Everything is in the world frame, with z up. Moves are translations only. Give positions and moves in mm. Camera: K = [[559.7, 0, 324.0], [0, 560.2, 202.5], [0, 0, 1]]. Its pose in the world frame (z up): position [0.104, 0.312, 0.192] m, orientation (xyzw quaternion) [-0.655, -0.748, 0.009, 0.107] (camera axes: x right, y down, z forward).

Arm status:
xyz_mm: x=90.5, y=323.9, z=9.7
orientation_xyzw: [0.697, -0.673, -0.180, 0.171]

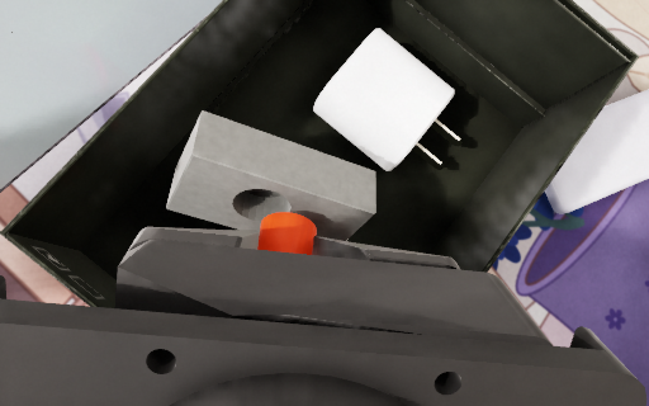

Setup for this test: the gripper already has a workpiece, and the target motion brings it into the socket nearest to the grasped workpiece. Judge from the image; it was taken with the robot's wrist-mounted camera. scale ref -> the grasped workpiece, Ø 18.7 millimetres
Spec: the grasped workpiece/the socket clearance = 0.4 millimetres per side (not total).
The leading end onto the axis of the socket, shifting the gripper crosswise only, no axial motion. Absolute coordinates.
x=89.6, y=314.1, z=11.7
